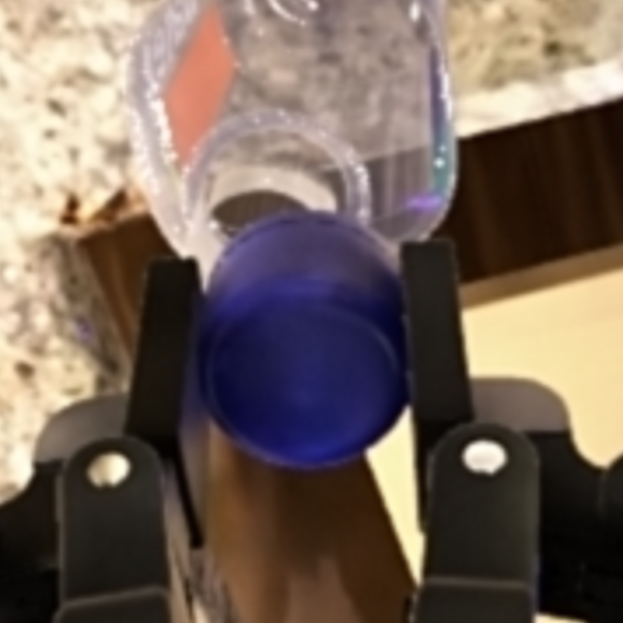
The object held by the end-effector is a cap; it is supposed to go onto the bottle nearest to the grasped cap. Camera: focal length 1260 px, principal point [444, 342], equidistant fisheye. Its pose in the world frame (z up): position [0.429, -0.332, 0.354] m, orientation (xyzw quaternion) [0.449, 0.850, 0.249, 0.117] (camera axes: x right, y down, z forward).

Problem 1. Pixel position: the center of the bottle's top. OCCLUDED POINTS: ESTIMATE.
[263, 250]

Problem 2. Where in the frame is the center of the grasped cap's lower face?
[308, 302]

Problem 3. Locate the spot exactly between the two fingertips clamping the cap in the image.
[307, 300]

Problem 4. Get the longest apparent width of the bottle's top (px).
158

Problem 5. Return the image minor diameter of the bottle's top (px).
138

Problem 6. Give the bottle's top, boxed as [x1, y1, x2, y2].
[186, 179, 341, 318]

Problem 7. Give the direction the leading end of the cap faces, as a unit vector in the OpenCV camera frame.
[-0.08, -0.49, 0.87]

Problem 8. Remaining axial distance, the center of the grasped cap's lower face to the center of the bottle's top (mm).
15.6 mm

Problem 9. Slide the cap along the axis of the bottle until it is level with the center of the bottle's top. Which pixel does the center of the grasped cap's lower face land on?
[315, 253]

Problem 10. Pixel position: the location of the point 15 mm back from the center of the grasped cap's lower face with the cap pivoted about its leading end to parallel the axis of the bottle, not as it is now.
[301, 357]

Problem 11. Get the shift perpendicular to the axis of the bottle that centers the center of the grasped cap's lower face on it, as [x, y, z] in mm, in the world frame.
[4.1, -7.2, 0.0]

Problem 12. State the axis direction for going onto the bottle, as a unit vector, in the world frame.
[0.00, 0.00, -1.00]

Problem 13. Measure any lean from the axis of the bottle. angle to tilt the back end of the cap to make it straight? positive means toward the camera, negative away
-3°

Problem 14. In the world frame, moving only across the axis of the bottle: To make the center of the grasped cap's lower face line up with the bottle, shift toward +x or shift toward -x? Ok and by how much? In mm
4.1 mm +x

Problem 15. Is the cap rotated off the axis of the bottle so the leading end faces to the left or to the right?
left

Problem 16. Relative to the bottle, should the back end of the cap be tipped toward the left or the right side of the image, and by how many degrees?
Toward the left side, 2 degrees

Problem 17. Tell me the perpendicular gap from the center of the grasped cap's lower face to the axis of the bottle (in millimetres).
8.3
